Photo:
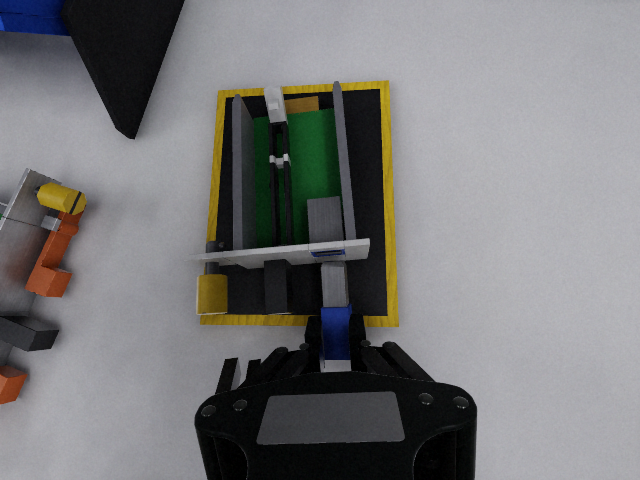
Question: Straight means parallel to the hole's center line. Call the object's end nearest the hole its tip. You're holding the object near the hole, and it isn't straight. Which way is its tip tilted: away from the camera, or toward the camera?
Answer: toward

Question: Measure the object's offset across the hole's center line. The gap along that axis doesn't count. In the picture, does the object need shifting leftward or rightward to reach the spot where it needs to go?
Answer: It needs shifting leftward.

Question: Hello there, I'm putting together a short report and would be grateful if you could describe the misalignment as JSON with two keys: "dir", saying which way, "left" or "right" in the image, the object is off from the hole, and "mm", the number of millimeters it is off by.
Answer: {"dir": "right", "mm": 2.3}

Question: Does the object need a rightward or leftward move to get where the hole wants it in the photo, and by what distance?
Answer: Leftward, 2.3 mm
